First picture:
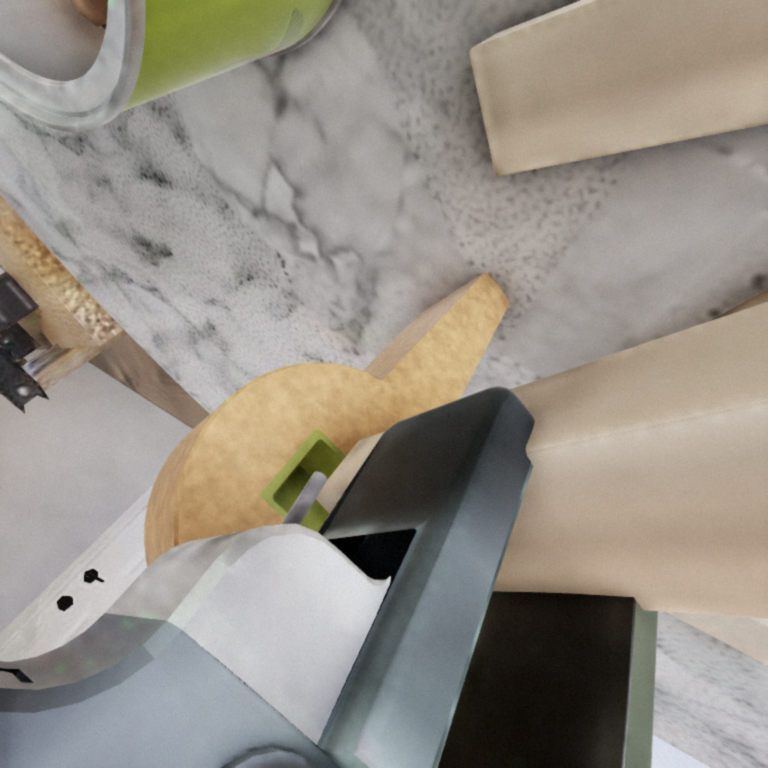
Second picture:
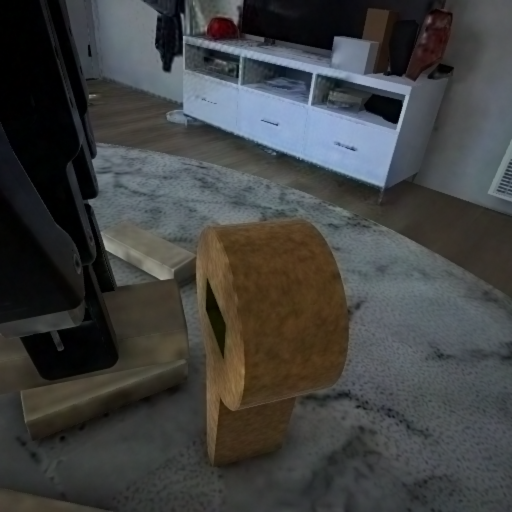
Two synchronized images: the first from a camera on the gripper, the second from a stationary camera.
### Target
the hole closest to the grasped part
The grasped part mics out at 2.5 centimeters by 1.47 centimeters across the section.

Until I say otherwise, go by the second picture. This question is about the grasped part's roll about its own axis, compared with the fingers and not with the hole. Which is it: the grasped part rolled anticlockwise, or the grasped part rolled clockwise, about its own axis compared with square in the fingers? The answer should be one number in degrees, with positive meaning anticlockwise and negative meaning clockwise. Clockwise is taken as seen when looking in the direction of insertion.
-2

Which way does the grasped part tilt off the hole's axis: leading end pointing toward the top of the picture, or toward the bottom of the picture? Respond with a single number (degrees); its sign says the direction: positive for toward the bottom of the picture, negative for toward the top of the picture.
-1

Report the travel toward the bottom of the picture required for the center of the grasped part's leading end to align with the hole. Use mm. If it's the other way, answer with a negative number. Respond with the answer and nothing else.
1.8

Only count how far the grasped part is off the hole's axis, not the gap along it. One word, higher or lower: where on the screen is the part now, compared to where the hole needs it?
higher

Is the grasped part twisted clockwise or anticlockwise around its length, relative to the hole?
Clockwise

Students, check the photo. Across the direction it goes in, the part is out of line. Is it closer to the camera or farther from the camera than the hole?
Farther

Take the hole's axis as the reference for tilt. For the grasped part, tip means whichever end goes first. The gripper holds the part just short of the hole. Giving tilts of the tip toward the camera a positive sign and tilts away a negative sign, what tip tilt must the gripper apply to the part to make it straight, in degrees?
-5°

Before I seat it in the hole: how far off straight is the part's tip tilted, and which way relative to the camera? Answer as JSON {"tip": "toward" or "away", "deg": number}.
{"tip": "toward", "deg": 5}
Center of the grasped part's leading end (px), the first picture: x=379, y=515
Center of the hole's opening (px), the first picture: x=342, y=510
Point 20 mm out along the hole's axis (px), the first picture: x=400, y=502
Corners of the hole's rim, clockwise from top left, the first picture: x=320, y=437, x=404, y=520, x=365, y=585, x=270, y=497
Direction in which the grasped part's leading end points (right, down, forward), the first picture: [-0.61, 0.28, 0.74]
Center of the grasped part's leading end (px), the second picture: x=183, y=316
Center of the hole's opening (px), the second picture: x=214, y=316
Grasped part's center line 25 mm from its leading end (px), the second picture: x=106, y=329
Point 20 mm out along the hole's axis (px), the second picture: x=155, y=326
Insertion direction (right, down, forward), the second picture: [0.94, -0.11, 0.32]
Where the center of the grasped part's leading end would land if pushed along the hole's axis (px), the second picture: x=212, y=311
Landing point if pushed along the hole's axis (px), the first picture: x=352, y=518
